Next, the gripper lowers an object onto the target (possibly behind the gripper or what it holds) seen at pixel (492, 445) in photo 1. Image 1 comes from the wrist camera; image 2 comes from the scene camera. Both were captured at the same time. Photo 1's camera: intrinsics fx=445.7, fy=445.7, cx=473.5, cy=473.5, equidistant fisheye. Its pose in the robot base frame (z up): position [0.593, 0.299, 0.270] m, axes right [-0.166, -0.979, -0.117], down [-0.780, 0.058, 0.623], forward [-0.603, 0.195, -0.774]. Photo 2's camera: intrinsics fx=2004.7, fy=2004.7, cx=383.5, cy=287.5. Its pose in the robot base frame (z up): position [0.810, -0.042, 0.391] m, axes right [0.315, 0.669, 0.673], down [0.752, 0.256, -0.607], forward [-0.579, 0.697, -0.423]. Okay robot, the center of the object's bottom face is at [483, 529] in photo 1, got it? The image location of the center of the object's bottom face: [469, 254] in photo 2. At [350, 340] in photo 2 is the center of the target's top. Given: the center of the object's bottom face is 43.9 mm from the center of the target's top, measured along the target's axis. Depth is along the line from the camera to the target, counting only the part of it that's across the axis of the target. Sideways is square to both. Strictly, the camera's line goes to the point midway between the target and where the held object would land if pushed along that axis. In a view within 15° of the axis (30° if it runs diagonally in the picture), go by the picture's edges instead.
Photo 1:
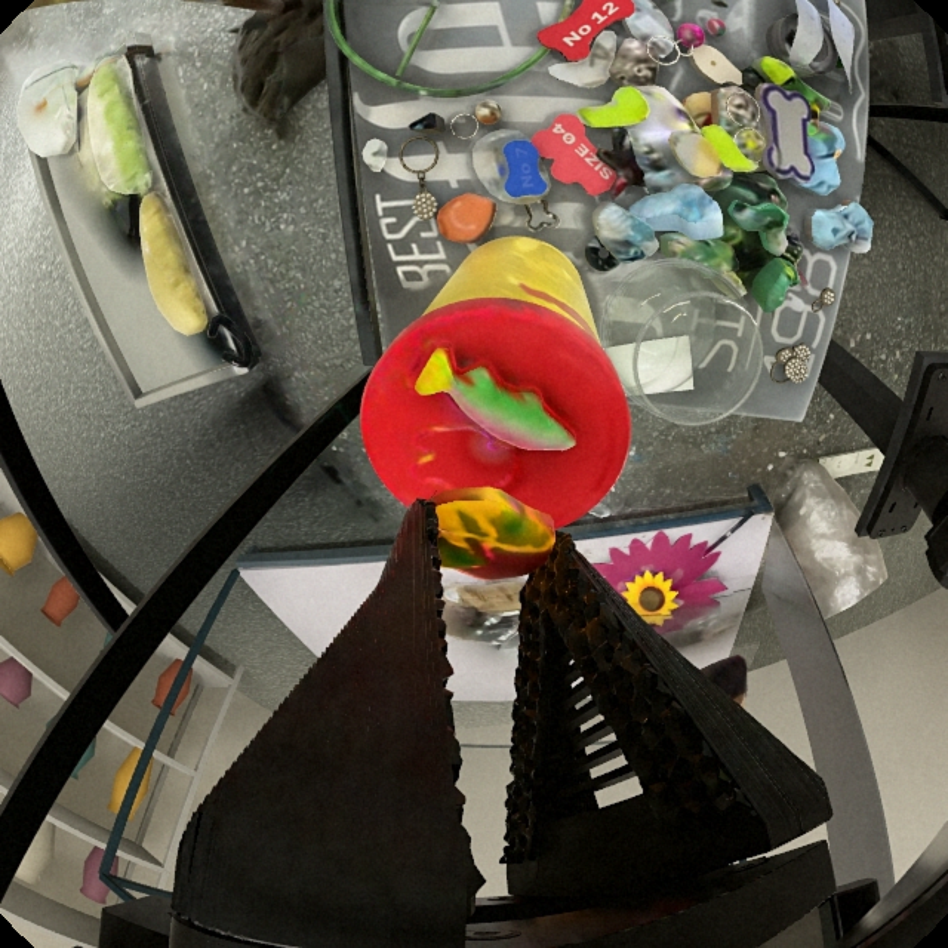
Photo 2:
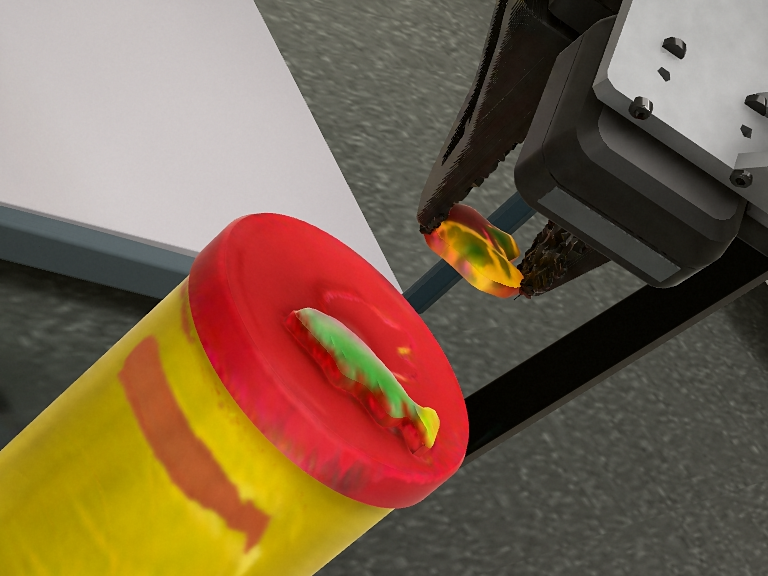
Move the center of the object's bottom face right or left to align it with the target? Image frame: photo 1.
Left
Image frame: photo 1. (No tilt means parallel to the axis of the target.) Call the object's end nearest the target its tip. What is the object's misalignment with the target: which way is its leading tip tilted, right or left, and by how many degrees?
Left, 4 degrees
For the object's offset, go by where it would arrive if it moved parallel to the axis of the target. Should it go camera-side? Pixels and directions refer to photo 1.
No.
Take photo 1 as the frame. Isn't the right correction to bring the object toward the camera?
No
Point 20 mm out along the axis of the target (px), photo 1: [486, 487]
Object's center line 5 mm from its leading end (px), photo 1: [483, 546]
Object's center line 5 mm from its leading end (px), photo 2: [482, 241]
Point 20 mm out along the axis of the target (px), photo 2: [402, 293]
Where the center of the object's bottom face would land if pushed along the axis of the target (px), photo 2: [351, 359]
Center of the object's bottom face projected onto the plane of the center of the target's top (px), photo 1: [498, 425]
